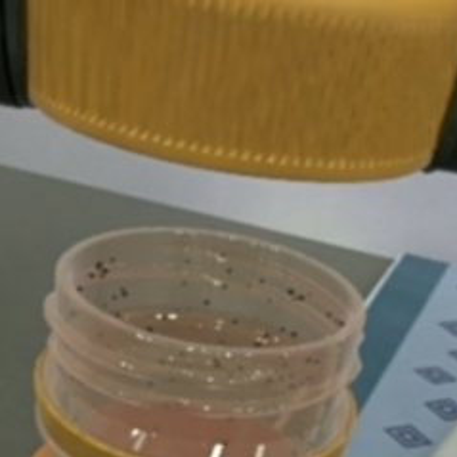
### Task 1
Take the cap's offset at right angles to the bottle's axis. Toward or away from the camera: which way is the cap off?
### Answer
Away from the camera
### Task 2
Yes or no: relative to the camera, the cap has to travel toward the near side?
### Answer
Yes
